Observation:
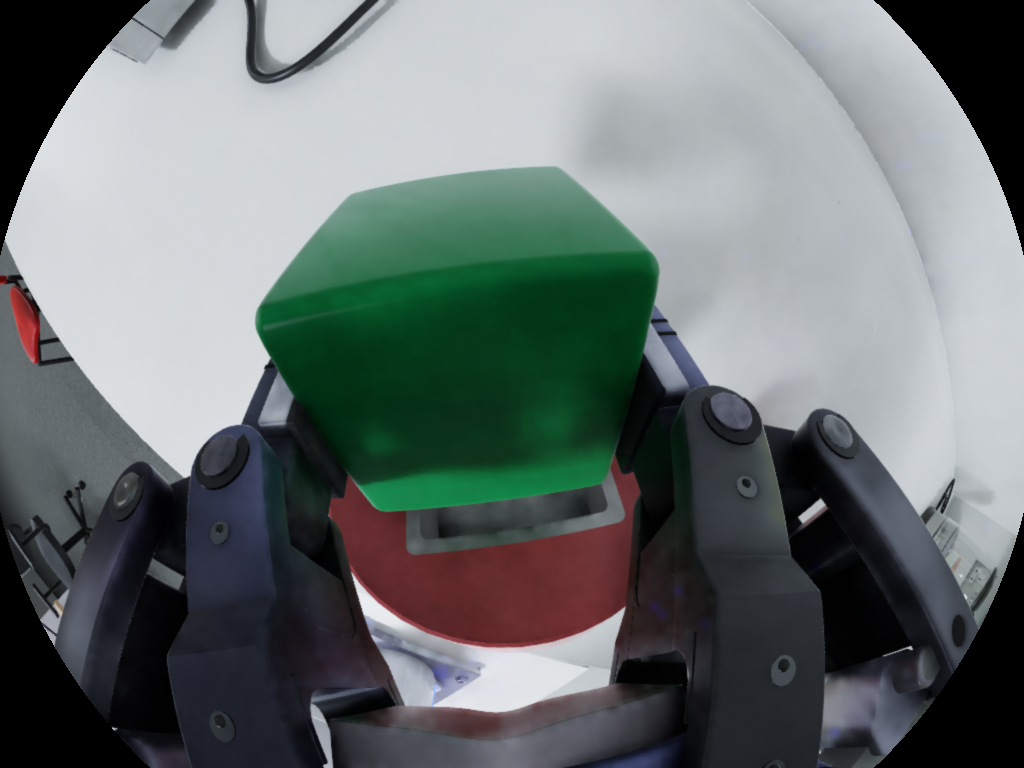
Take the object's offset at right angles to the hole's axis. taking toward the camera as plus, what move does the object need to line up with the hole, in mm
-3.1 mm

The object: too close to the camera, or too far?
Too close

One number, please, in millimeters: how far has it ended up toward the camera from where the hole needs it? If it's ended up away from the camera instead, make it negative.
+3.1 mm

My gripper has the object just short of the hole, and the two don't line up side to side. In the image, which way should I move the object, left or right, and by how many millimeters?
Right, 4.0 mm

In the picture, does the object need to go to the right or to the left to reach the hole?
It needs to go to the right.

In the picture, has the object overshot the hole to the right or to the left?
It has overshot to the left.
